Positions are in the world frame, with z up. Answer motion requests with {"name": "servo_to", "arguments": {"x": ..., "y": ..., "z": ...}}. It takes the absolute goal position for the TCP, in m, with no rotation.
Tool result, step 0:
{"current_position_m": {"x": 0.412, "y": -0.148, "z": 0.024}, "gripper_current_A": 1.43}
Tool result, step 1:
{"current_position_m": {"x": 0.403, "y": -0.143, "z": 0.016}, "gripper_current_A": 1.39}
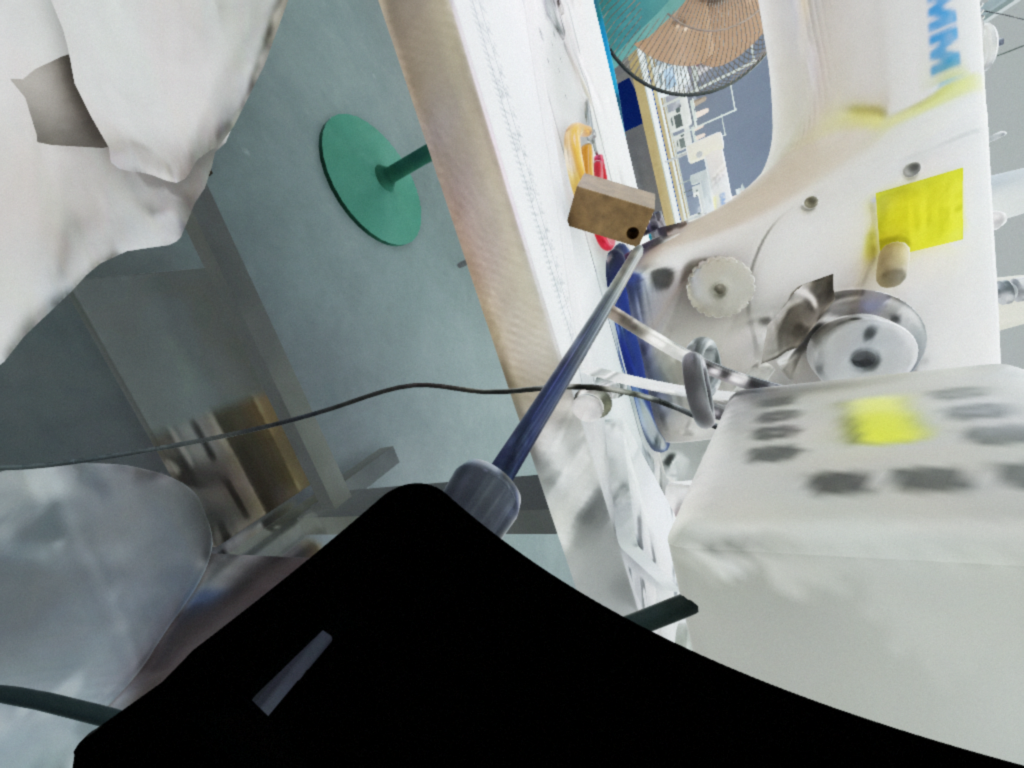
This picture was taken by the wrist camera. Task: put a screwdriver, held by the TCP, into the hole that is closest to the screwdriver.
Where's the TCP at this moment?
{"x": 0.403, "y": -0.143, "z": 0.016}
